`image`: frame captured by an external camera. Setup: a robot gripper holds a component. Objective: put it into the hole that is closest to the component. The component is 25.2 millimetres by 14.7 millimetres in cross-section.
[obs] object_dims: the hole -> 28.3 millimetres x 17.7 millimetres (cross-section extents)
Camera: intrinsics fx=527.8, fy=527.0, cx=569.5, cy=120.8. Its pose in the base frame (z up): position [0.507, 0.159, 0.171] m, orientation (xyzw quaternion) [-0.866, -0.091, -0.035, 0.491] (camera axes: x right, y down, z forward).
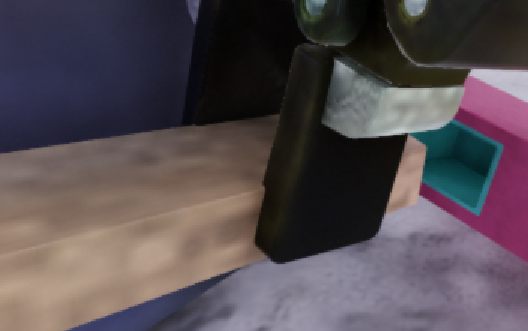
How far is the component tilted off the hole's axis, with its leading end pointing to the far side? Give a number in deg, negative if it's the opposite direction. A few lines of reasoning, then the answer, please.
If it were straight, the component would be seen about 45° from end-on
It's seen about 55° from end-on
Its tail end leans 55 - 45 = 10° to the far side, so its leading end points to the near side
Answer: -10
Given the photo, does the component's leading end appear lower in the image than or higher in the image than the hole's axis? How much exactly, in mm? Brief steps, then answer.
Leading end at (386, 150), hole at (445, 155)
Gap along the axis ≈ 20.7 mm
Pushed straight in, it lands at (445, 145)
Its miss has a component of 9.5 px toward the top of the picture
Scale that way ≈ 3.79 px/mm
Offset = 9.5 / 3.79 = 2.5 mm
Answer: higher, 2.5 mm
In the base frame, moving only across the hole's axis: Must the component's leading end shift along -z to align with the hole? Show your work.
Move toward the bottom of the picture ≈ 2.5 mm, along [0.28, -0.52, -0.81]
Move to the far side ≈ 0.6 mm, along [-0.87, 0.22, -0.44]
z: 2.5 × -0.81 + 0.6 × -0.44 = -2.3 mm
Answer: yes
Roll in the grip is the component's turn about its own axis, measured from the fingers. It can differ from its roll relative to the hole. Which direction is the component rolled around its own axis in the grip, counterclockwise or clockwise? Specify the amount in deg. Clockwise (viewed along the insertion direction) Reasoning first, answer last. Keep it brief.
Across its leading end, its midline runs from (382, 178) to (391, 121)
Square in the fingers, that would run from (382, 178) to (391, 121)
So it's rolled about 0°
Answer: 0°
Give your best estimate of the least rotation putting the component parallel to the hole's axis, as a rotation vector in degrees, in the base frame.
[-10, 7, 4]
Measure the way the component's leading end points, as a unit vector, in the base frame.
[0.50, 0.84, -0.19]
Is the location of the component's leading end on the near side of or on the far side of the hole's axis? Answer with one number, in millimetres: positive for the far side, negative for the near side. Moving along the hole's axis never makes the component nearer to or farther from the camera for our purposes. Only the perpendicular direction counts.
-0.6
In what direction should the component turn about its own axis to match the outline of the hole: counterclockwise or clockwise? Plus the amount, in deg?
counterclockwise, 1°
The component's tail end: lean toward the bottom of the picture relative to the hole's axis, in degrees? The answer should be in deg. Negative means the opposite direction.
8
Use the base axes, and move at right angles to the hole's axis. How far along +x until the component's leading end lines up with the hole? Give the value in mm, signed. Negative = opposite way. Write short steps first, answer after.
Move toward the bottom of the picture ≈ 2.5 mm, along [0.28, -0.52, -0.81]
Move to the far side ≈ 0.6 mm, along [-0.87, 0.22, -0.44]
x: 2.5 × 0.28 + 0.6 × -0.87 = 0.2 mm
Answer: 0.2
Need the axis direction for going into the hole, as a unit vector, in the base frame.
[0.41, 0.83, -0.39]
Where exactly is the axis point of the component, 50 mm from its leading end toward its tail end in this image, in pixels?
(108, 219)
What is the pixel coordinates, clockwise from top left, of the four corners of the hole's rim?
(416, 104), (497, 146), (474, 209), (398, 163)
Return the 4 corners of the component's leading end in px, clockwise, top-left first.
(357, 99), (428, 145), (417, 204), (350, 154)
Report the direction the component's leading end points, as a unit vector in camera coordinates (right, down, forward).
[0.56, -0.16, 0.81]
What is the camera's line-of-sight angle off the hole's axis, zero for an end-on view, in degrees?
40°
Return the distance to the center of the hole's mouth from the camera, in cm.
14.4 cm
